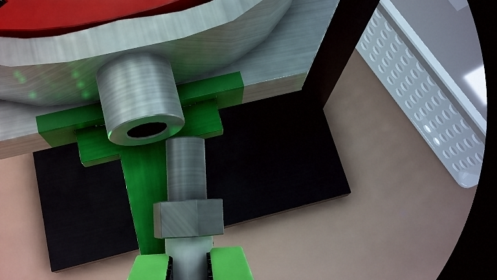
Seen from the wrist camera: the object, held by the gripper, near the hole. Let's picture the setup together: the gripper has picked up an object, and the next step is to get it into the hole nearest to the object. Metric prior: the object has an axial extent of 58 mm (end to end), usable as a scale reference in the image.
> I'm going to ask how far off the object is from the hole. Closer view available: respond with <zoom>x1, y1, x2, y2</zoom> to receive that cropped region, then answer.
<zoom>80, 50, 310, 280</zoom>
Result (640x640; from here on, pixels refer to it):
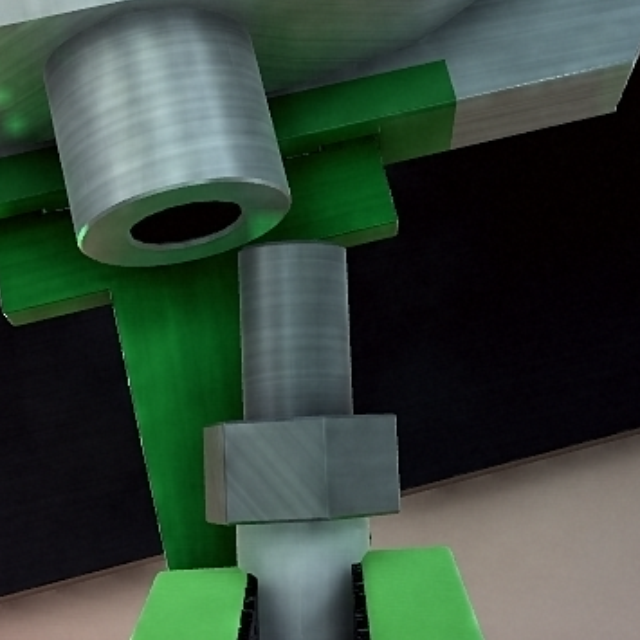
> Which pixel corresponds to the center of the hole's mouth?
(186, 224)
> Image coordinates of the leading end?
(292, 247)
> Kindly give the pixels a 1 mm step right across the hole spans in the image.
10.9
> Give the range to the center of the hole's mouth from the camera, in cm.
13.9 cm
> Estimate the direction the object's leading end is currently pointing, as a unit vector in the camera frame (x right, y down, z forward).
[-0.05, -0.99, 0.13]
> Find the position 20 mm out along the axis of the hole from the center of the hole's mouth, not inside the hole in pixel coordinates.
(234, 430)
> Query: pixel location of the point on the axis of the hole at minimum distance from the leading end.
(196, 268)
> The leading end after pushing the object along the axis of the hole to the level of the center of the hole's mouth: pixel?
(281, 205)
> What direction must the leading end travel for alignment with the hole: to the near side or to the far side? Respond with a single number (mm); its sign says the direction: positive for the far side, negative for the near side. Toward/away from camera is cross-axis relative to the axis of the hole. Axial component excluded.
-0.6
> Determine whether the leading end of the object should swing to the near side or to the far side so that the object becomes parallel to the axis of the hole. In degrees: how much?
10 deg to the far side
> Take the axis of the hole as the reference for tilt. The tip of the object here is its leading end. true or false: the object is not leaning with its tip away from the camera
true
